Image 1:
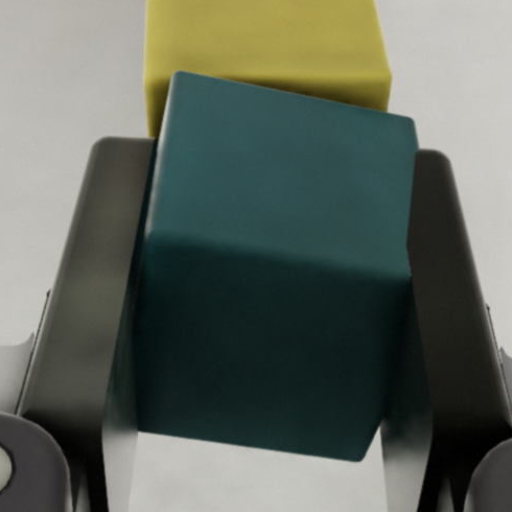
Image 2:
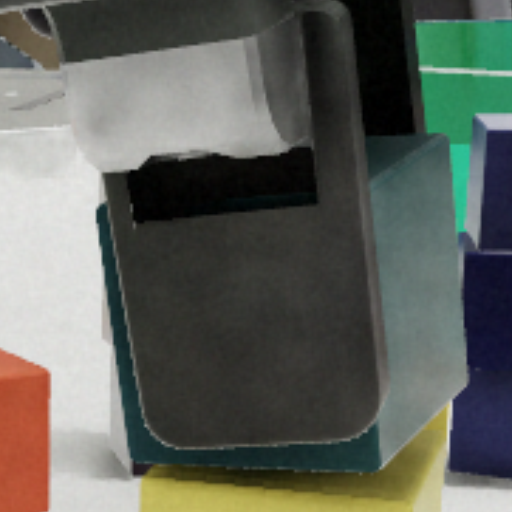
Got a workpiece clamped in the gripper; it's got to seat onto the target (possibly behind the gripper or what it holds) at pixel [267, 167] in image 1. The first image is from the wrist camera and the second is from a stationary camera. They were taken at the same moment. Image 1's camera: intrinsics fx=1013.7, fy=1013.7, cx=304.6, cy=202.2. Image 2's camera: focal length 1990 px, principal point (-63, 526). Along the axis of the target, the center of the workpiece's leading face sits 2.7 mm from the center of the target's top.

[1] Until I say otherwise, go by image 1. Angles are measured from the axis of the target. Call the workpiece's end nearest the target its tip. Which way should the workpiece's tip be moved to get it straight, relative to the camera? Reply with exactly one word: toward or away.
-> toward
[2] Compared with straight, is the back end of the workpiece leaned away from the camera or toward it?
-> Toward the camera
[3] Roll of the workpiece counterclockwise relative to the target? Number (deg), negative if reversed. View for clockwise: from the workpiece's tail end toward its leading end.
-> -12
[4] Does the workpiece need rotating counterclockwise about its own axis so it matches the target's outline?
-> yes
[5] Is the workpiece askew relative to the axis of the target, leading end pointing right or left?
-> right
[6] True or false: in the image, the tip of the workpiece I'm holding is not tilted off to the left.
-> True
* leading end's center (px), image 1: (269, 186)
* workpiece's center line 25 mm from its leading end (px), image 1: (267, 359)
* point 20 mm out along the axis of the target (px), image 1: (279, 312)
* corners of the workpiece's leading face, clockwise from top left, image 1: (173, 65), (416, 114), (349, 287), (136, 251)
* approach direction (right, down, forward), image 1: [-0.09, -0.73, 0.68]
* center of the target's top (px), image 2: (298, 452)
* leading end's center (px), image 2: (301, 425)
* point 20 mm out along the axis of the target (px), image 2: (307, 250)
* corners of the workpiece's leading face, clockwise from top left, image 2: (126, 465), (235, 382), (471, 386), (379, 476)
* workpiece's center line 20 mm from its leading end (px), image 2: (280, 225)
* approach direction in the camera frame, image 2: [0.01, 0.95, 0.32]
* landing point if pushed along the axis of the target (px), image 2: (300, 452)
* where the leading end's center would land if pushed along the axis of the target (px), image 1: (267, 168)
